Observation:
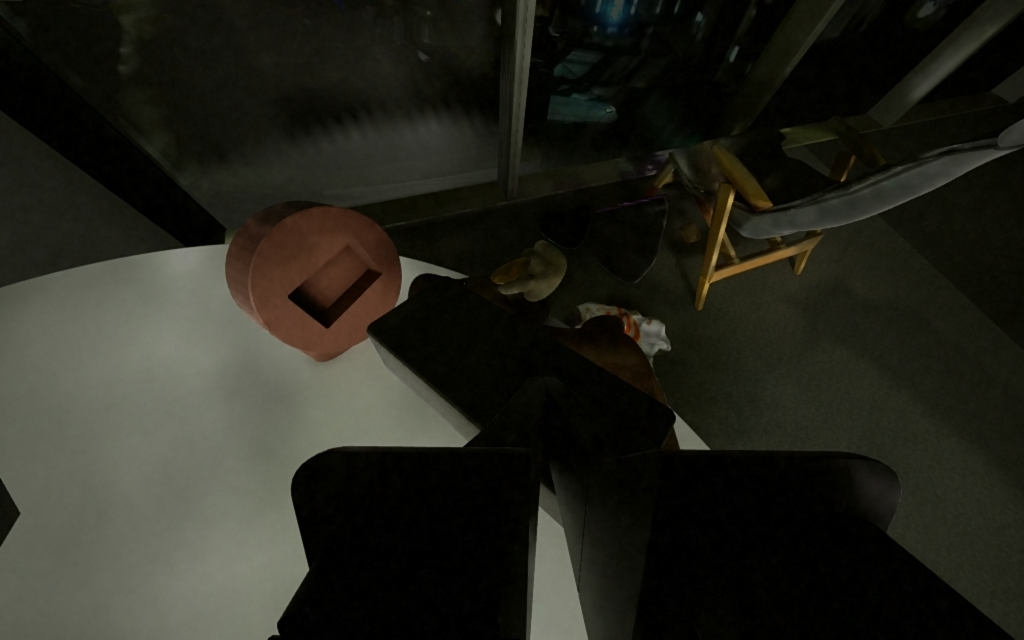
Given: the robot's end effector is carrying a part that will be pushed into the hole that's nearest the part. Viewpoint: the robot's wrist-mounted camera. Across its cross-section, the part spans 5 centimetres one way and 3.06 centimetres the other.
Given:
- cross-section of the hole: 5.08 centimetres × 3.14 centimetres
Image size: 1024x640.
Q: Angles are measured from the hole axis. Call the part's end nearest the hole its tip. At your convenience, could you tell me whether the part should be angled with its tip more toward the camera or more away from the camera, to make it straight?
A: Away
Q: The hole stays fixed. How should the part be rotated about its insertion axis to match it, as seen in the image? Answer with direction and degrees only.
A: counterclockwise 12 degrees
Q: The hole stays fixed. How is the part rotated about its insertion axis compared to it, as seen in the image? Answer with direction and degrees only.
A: clockwise 12 degrees
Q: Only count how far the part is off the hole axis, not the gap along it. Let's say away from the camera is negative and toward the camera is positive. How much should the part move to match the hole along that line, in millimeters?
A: +5 mm
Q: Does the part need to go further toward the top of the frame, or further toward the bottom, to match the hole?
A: Further toward the top
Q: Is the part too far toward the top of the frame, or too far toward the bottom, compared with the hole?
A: Too far toward the bottom
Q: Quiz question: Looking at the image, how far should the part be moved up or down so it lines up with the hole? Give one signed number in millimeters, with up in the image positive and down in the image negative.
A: +2 mm
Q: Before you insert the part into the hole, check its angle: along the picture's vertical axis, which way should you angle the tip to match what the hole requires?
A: Down
